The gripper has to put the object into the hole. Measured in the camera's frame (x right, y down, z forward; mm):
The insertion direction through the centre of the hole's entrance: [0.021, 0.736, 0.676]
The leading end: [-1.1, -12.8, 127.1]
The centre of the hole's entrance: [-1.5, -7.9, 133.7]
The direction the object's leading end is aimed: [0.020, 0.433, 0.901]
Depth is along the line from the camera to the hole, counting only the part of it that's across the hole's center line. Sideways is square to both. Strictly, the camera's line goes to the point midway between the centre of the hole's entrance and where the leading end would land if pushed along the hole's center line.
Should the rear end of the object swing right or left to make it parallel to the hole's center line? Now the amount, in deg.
right, 1°
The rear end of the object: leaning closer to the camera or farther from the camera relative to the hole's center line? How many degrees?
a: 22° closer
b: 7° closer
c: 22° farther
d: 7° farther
a
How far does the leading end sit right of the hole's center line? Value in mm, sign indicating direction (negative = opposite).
+0.5
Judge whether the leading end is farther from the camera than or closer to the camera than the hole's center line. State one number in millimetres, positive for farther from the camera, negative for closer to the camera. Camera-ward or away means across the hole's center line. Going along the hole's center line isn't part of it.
-1.6
